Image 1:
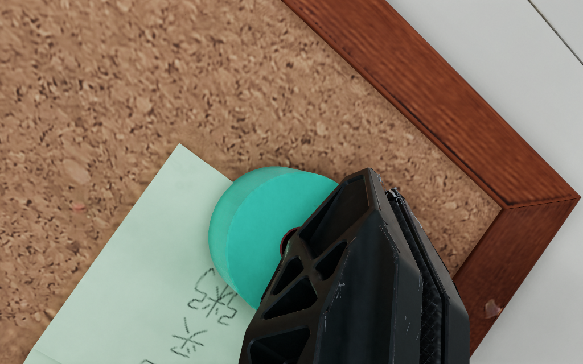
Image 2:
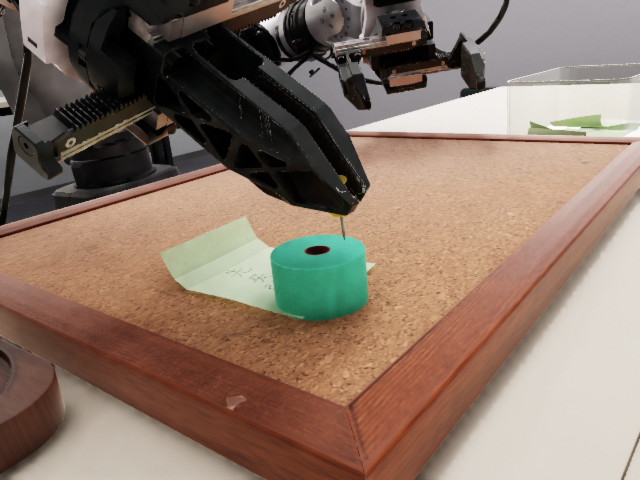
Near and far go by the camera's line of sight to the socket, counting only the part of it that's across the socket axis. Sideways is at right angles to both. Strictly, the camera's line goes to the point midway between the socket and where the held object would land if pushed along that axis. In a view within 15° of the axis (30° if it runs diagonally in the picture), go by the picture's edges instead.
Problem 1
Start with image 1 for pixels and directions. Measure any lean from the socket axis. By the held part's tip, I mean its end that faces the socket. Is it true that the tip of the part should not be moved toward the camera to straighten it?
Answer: Yes
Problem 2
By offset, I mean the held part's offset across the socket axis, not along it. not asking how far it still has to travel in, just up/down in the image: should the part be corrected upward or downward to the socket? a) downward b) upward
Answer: a
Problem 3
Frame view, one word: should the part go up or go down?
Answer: down
